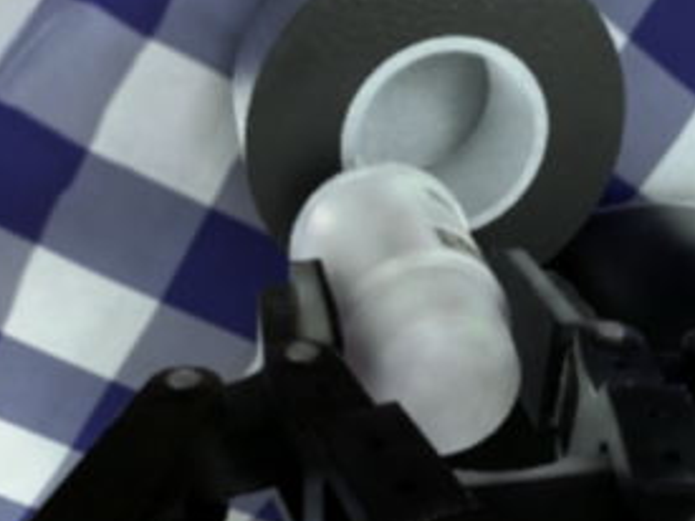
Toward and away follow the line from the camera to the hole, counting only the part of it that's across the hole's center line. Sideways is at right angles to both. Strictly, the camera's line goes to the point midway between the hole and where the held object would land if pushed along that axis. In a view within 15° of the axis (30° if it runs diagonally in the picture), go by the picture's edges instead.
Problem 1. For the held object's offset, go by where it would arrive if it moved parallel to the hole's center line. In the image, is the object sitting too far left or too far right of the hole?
Left
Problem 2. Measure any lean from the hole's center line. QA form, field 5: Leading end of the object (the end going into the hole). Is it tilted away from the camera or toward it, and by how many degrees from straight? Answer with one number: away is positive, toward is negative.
10.3°
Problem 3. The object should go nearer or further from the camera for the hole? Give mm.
Nearer, 7.8 mm.
